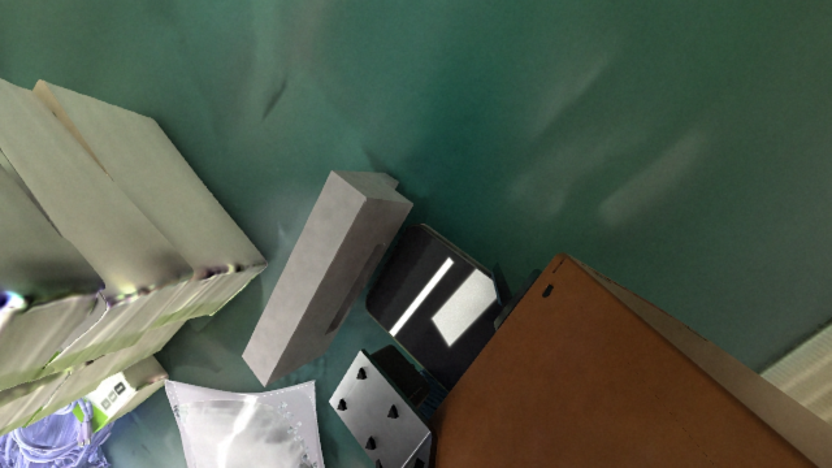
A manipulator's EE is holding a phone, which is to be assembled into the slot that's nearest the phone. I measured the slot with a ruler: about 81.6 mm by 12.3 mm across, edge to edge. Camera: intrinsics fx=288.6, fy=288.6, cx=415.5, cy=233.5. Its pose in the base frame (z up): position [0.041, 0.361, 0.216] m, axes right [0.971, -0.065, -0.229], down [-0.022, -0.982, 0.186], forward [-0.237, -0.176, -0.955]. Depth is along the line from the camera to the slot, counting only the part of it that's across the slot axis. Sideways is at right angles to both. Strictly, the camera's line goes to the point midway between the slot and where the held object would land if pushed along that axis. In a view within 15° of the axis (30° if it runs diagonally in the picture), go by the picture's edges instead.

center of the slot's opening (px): [354, 290]
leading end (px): [388, 263]
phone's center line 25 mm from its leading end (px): [412, 284]
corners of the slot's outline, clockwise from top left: [376, 244], [386, 243], [335, 330], [323, 335]
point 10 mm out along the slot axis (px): [364, 300]
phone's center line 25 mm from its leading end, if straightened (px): [413, 285]
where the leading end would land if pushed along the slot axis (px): [385, 260]
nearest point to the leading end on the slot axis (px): [357, 293]

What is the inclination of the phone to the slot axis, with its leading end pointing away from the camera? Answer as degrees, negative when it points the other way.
3.1

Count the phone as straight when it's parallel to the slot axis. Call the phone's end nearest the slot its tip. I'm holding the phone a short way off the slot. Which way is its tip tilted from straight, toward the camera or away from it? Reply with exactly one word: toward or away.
away

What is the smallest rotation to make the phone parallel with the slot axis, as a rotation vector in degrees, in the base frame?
[2, 2, -1]

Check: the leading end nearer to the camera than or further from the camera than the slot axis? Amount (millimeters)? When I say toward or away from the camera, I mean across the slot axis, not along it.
Can't tell exactly from this view: somewhere between 4 mm nearer and 7 mm further. A closer look or another angle would help.

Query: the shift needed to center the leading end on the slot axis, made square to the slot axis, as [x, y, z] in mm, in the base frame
[-17.9, -16.4, 18.6]

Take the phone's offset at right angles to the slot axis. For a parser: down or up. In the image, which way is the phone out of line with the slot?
up

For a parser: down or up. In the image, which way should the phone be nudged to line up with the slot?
down
